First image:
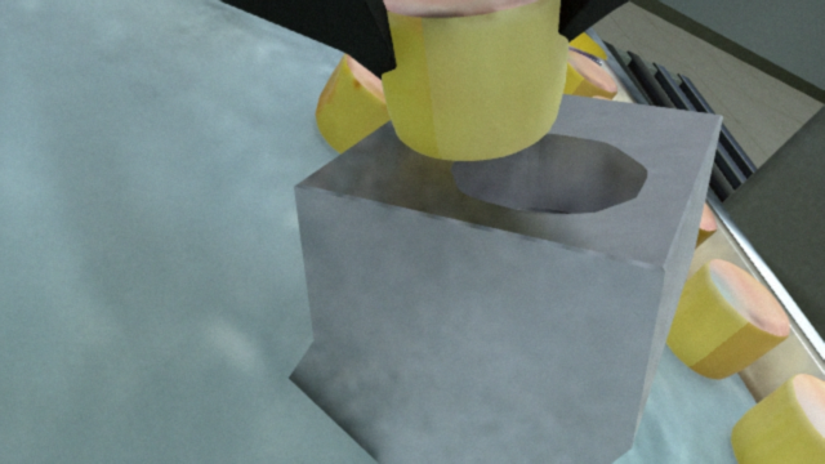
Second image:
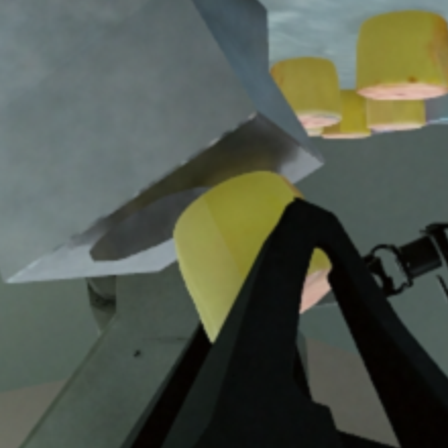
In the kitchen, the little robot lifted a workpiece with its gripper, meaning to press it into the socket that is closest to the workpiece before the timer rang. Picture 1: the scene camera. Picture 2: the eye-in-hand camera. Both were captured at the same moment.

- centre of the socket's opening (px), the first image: x=547, y=170
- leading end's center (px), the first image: x=475, y=126
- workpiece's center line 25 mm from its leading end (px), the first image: x=468, y=16
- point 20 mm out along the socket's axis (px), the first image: x=554, y=76
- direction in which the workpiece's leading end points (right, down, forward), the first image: [0.11, 0.79, 0.60]
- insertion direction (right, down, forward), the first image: [0.03, 0.86, 0.51]
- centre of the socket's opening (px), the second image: x=157, y=225
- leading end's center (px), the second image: x=228, y=203
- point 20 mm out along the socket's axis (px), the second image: x=188, y=291
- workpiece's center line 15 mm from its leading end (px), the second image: x=251, y=250
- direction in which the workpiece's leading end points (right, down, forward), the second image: [-0.45, -0.76, 0.48]
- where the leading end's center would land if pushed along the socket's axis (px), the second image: x=221, y=191
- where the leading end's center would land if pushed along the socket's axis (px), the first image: x=474, y=144
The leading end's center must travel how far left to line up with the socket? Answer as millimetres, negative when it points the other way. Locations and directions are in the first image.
-15.7
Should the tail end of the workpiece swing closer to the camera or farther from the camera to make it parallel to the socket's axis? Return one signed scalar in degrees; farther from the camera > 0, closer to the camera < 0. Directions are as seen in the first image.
7
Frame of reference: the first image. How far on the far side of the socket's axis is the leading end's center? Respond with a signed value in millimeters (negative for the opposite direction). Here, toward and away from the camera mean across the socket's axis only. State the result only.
12.3
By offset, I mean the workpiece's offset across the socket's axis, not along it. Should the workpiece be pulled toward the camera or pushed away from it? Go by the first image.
pulled
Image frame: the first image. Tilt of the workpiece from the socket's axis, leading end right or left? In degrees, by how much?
right, 4°
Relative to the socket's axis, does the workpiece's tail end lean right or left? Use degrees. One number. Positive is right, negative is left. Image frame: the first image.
-4
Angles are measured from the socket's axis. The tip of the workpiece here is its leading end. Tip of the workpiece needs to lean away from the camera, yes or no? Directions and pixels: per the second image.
No
